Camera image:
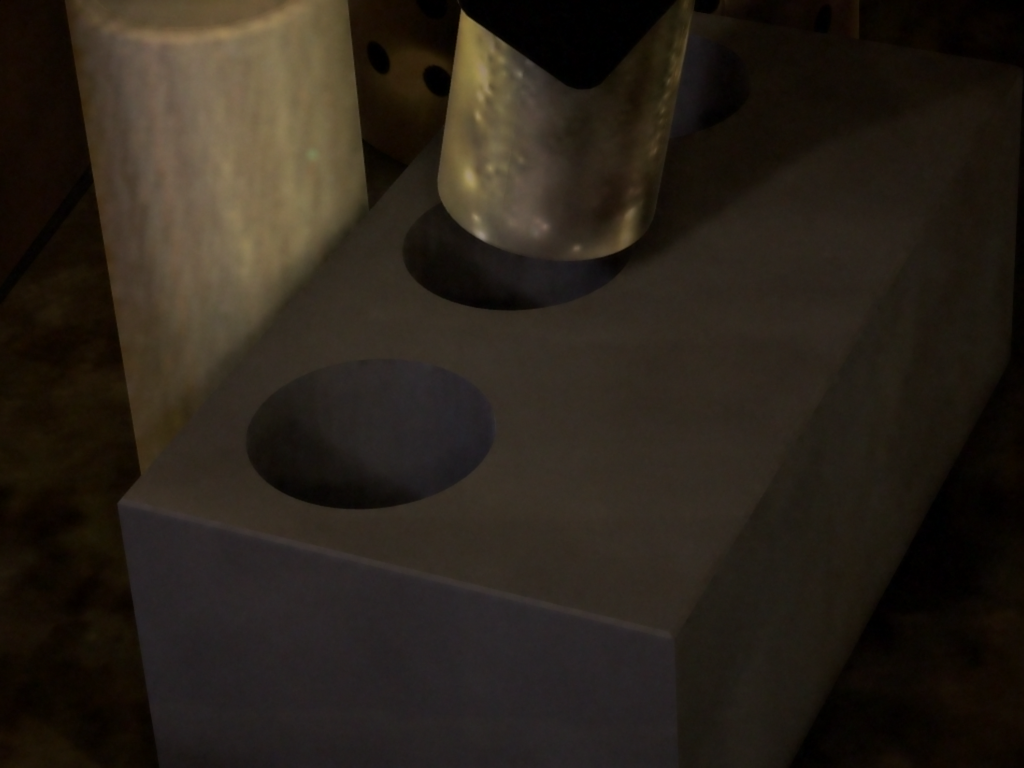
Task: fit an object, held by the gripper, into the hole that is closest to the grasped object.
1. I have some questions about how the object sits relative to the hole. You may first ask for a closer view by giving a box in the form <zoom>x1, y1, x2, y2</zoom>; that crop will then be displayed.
<zoom>220, 0, 770, 550</zoom>
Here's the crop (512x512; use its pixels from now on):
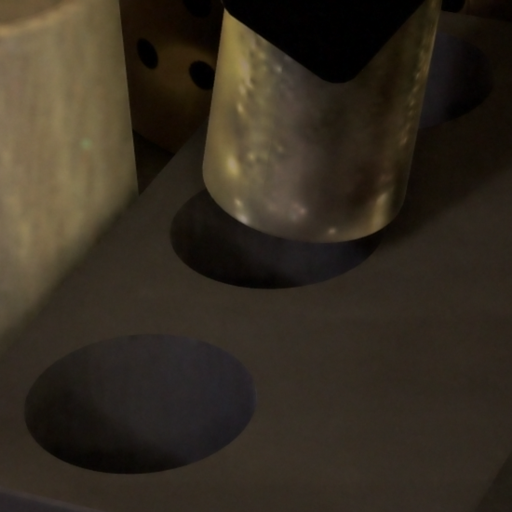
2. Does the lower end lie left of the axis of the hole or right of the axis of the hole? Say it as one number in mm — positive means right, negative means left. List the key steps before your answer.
Lower end at (303,184), hole at (277,227)
Gap along the axis ≈ 7.0 mm
Pushed straight in, it lands at (305,224)
Its miss has a component of 28.2 px right
Scale that way ≈ 6.82 px/mm
Offset = 28.2 / 6.82 = 4.1 mm
Answer: 4.1
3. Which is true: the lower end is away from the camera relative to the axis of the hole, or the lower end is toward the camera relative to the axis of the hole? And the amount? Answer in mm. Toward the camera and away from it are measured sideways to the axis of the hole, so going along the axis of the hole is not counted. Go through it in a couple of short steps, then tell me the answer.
Lower end at (303,184), hole at (277,227)
Gap along the axis ≈ 7.0 mm
Pushed straight in, it lands at (305,224)
Its miss has a component of 1.1 px away from the camera
Scale that way ≈ 3.73 px/mm
Offset = 1.1 / 3.73 = 0.3 mm
Answer: away, 0.3 mm
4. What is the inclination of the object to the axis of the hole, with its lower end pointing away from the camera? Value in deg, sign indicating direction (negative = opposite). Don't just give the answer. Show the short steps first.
Lower end at (303,184)
10 mm back along its center line: (312,127)
If it were straight, that would be at (299,125)
The difference has a component of 1.7 px toward the camera
At about 3.63 px/mm, that's 1.7 / 3.63 = 0.5 mm
Its back end leans asin(0.5 / 10) = 3° that way, so its lower end points away from the camera
Answer: 3
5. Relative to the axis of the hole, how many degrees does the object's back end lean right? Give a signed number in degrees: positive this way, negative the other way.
10
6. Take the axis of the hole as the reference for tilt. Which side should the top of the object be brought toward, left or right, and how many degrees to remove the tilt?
Left, 10°
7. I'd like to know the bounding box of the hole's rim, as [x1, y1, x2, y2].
[169, 170, 384, 288]
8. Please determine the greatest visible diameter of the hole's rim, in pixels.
216 px
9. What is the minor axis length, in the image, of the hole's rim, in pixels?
119 px
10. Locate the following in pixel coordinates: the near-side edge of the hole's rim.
(280,288)
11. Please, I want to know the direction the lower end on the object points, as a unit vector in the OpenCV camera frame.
[-0.13, 0.78, 0.61]
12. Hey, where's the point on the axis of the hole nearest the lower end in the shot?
(274,187)
